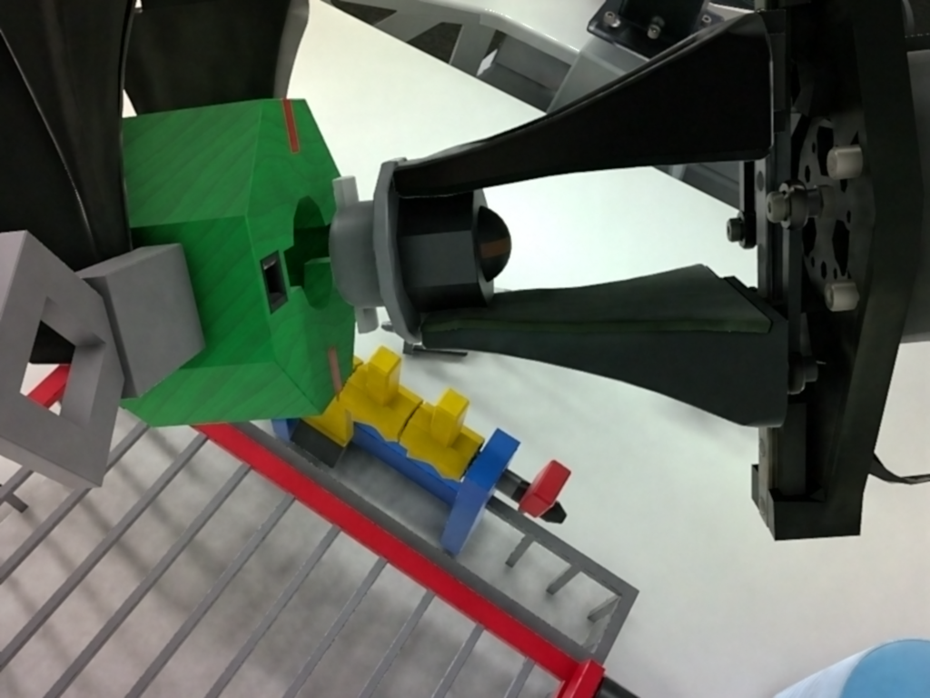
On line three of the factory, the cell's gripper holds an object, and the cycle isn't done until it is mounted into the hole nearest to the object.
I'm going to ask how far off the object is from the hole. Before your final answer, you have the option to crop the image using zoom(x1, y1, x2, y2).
zoom(210, 10, 630, 430)
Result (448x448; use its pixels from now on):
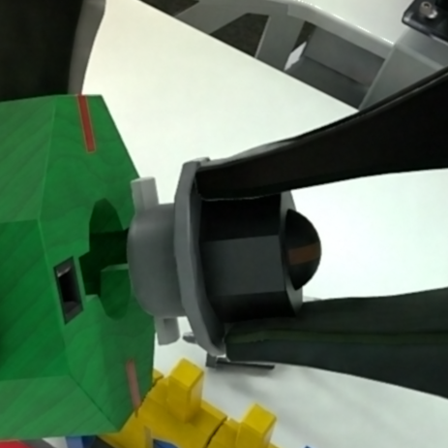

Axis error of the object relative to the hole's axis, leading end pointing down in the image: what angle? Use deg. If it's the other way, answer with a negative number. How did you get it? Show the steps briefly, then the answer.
Leading end at (144, 263)
30 mm back along its center line: (283, 250)
If it were straight, that would be at (284, 249)
The difference has a component of 1.2 px down in the image
At about 4.88 px/mm, that's 1.2 / 4.88 = 0.2 mm
Its tail end leans asin(0.2 / 30) = 0° that way
=> 0

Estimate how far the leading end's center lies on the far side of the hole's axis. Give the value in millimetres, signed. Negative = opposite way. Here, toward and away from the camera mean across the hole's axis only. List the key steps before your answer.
Leading end at (144, 263), hole at (110, 260)
Gap along the axis ≈ 5.8 mm
Pushed straight in, it lands at (118, 265)
Its miss has a component of 7.4 px farther from the camera
Scale that way ≈ 1.46 px/mm
Offset = 7.4 / 1.46 = 5.1 mm
=> 5.1

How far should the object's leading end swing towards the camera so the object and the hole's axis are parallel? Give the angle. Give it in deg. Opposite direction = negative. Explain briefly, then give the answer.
Leading end at (144, 263)
30 mm back along its center line: (283, 250)
If it were straight, that would be at (284, 249)
The difference has a component of 1.0 px closer to the camera
At about 0.51 px/mm, that's 1.0 / 0.51 = 2.0 mm
Its tail end leans asin(2.0 / 30) = 4° that way, so its leading end points farther from the camera
=> 4

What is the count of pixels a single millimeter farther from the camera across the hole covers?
1.5

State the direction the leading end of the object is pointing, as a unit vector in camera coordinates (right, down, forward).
[-0.98, 0.06, 0.19]
